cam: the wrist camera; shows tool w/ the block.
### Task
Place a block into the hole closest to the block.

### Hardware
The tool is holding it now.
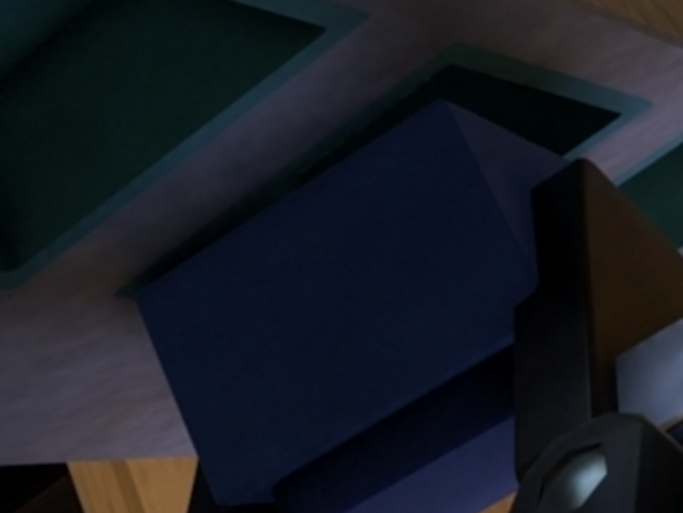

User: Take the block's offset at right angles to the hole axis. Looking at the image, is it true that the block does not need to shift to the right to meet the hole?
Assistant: No
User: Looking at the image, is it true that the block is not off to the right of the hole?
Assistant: Yes
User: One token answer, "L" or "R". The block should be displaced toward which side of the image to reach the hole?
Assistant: R
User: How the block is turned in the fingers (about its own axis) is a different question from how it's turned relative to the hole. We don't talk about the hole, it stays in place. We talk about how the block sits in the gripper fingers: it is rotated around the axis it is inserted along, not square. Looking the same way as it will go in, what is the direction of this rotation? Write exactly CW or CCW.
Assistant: CW
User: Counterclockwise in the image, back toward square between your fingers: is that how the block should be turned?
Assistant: Yes
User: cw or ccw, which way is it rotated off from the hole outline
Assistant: cw
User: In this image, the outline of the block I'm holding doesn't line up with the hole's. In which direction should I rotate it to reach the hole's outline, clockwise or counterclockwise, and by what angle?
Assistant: Counterclockwise, 7°.
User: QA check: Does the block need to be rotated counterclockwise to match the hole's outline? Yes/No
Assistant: Yes
